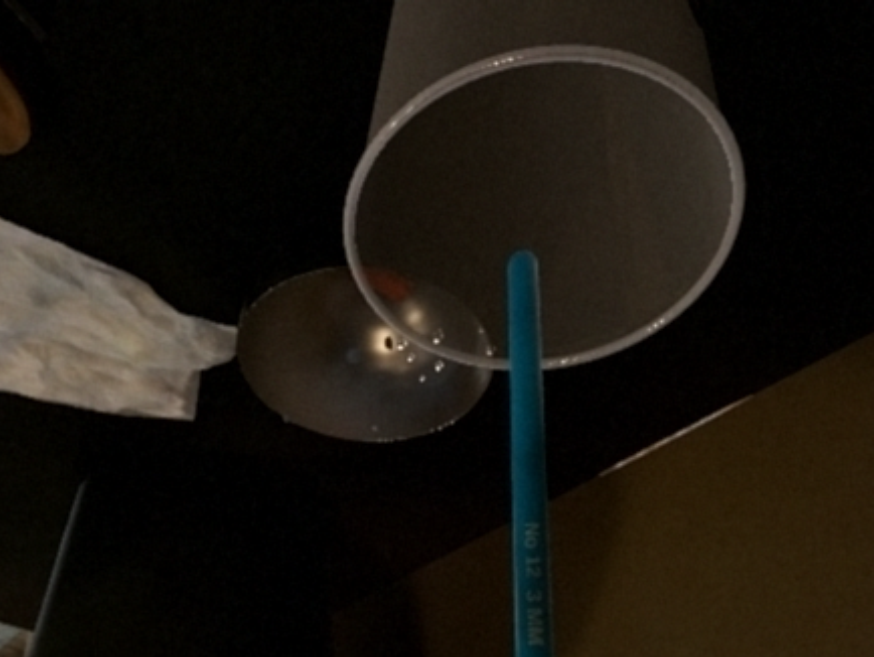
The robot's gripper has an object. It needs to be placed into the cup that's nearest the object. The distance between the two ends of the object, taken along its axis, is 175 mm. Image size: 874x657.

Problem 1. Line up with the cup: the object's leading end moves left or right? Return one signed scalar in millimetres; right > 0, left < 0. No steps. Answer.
3.8

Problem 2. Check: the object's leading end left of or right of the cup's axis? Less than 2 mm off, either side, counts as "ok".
left

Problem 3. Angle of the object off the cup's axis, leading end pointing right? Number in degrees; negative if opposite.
-1.5

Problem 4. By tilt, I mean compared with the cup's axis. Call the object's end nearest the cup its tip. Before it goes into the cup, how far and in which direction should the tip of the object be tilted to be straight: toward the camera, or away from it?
12.2° toward the camera

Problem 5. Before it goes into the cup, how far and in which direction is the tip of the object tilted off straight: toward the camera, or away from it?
12.2° away from the camera

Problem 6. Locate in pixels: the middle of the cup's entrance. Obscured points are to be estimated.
[538, 242]

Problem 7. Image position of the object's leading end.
[522, 262]

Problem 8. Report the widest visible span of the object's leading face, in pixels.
30 px

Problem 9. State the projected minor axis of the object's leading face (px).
26 px

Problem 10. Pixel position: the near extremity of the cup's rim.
[540, 62]

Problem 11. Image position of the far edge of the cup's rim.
[536, 366]

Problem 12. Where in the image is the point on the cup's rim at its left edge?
[354, 255]

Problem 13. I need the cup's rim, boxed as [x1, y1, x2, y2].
[353, 63, 733, 365]

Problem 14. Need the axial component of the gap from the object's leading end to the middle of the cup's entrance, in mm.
5.8 mm

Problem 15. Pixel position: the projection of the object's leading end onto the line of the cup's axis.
[538, 261]

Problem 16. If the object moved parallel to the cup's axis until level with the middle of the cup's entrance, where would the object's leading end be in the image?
[522, 243]

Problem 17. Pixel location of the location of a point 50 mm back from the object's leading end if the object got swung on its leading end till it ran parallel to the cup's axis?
[521, 437]

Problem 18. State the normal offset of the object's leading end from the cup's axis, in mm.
3.8 mm

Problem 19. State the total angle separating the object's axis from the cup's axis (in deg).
12.3°
